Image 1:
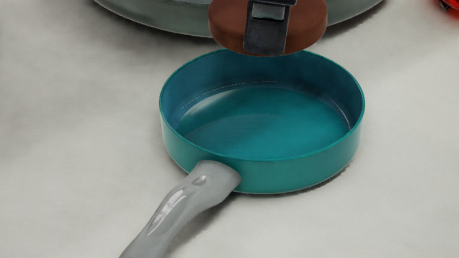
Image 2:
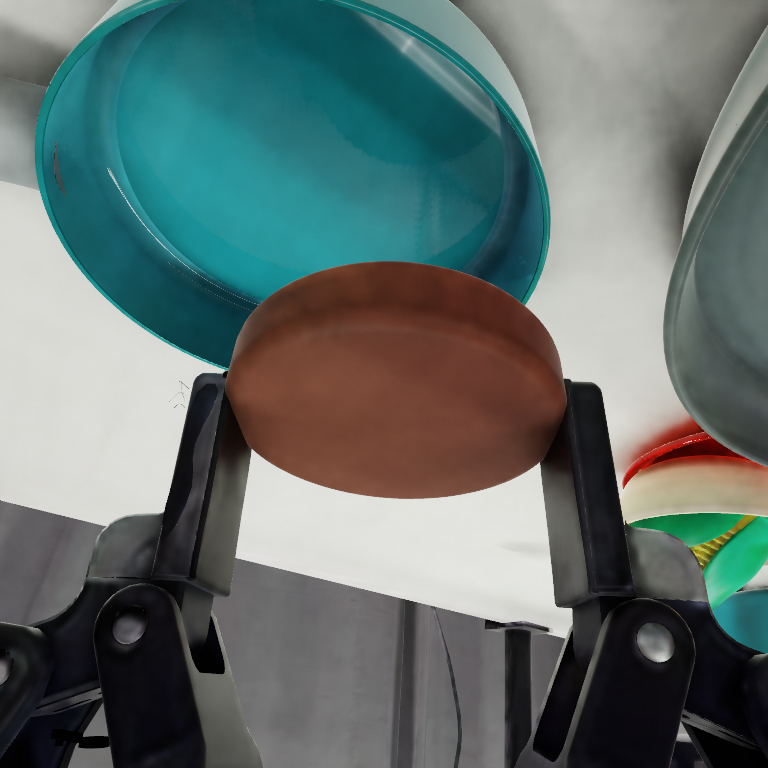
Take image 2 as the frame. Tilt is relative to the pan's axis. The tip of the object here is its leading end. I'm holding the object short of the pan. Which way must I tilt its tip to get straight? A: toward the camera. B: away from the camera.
A

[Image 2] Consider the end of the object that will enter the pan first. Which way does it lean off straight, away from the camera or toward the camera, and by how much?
Away from the camera, 2°

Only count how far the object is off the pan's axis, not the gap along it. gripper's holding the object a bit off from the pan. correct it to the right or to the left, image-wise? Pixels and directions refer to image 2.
to the left
